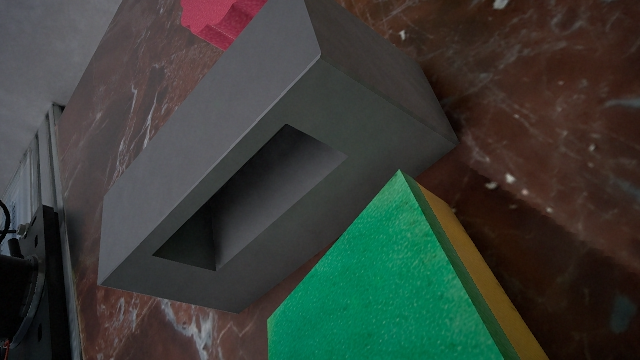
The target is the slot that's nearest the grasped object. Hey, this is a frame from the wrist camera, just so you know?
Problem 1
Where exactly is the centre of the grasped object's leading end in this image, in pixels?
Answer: (354, 263)
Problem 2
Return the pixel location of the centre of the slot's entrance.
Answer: (245, 208)
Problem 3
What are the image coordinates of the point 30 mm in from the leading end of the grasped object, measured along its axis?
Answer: (374, 327)
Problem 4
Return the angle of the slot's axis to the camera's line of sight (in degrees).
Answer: 52 deg
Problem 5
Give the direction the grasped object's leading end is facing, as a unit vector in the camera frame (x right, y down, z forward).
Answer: [-0.12, -0.46, 0.88]
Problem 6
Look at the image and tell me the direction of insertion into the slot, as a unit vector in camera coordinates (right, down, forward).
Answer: [-0.20, -0.75, 0.63]
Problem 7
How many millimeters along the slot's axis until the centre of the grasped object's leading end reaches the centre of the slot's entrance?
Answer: 21.2 mm
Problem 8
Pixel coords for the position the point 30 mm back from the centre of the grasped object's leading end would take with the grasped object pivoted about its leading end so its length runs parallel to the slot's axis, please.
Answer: (378, 350)
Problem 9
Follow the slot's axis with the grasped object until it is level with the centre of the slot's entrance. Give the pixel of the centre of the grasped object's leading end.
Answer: (339, 211)
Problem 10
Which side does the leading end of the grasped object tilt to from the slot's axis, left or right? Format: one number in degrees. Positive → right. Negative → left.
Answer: 1
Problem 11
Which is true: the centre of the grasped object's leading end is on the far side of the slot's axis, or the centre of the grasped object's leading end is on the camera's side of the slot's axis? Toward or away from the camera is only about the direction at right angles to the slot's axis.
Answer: Far side
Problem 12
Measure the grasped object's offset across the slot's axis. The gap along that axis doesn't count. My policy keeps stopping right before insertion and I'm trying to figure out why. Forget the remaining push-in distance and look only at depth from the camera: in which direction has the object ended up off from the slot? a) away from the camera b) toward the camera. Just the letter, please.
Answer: a
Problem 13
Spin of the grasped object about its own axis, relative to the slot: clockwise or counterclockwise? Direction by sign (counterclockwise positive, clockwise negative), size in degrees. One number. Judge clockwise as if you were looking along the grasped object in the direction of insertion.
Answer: 1
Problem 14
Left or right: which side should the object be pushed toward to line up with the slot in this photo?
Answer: left
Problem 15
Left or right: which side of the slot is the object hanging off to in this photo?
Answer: right
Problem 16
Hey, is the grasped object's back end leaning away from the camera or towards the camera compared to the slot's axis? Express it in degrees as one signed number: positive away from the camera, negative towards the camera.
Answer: -22
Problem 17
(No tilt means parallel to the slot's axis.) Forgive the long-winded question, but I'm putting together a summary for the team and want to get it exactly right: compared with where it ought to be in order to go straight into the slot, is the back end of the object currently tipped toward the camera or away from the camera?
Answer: Toward
